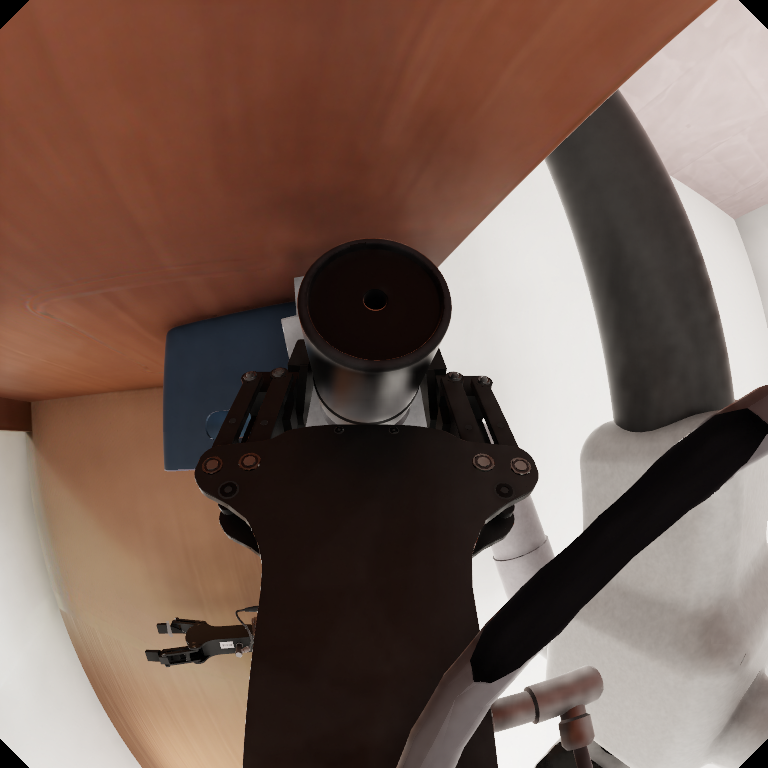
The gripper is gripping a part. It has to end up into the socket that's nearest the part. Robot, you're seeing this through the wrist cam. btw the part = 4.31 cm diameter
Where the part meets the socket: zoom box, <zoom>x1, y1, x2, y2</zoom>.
<zoom>130, 230, 540, 640</zoom>
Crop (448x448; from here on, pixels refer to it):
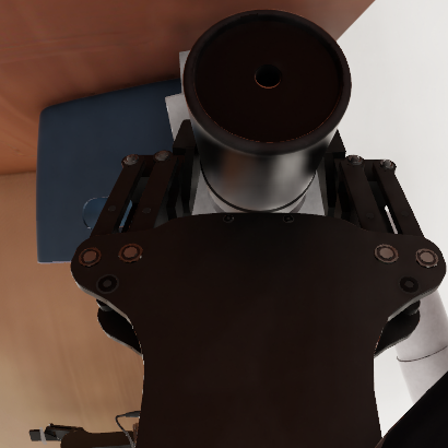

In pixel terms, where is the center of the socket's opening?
(257, 182)

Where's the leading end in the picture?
(257, 169)

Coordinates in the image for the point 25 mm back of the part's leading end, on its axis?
(259, 148)

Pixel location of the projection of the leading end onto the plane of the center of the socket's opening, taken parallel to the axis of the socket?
(257, 167)

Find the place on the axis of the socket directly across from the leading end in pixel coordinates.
(256, 186)

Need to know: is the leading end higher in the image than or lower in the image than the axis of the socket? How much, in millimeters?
7 mm higher

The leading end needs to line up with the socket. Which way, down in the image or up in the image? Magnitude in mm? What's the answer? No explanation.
7 mm down

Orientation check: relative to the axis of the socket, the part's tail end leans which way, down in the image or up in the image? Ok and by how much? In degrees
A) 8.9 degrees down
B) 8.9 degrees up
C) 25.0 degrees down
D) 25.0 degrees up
D

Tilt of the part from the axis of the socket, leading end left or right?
Left
